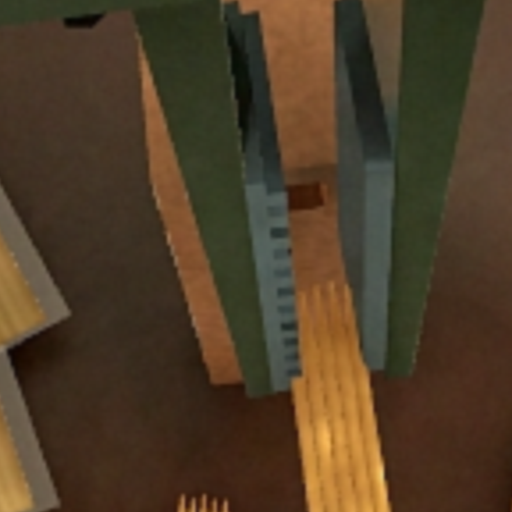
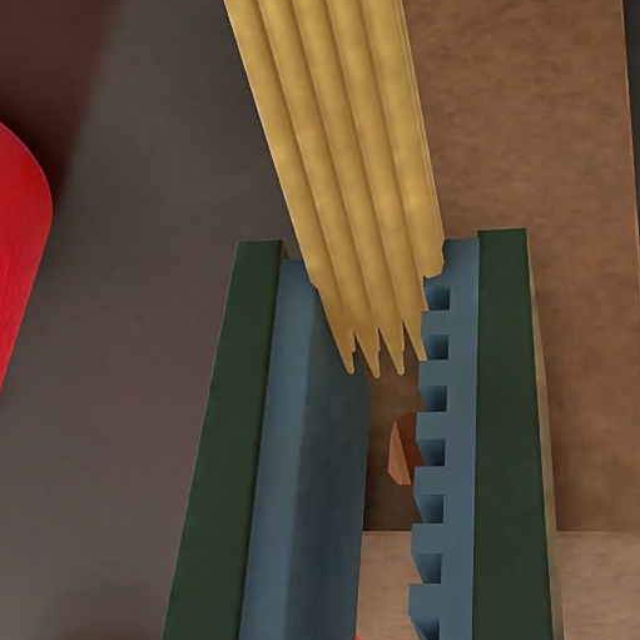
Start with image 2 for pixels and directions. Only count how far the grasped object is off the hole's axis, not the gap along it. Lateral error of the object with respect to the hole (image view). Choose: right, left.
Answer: Left
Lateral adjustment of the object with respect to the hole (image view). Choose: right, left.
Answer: Right
